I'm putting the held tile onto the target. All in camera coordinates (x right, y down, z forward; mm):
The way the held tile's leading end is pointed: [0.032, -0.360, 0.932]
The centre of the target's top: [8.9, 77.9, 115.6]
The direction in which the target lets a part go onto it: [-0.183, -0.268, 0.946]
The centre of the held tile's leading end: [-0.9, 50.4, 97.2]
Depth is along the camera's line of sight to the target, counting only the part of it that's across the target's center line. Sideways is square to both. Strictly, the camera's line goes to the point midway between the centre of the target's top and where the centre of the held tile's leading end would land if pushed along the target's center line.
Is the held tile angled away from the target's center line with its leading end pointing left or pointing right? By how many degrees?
13 degrees right

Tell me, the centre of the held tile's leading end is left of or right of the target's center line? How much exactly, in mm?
5 mm left

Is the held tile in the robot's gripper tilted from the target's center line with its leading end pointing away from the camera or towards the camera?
towards

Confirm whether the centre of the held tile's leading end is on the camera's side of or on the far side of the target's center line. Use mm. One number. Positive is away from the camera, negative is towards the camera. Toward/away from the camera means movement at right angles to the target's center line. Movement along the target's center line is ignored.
-33
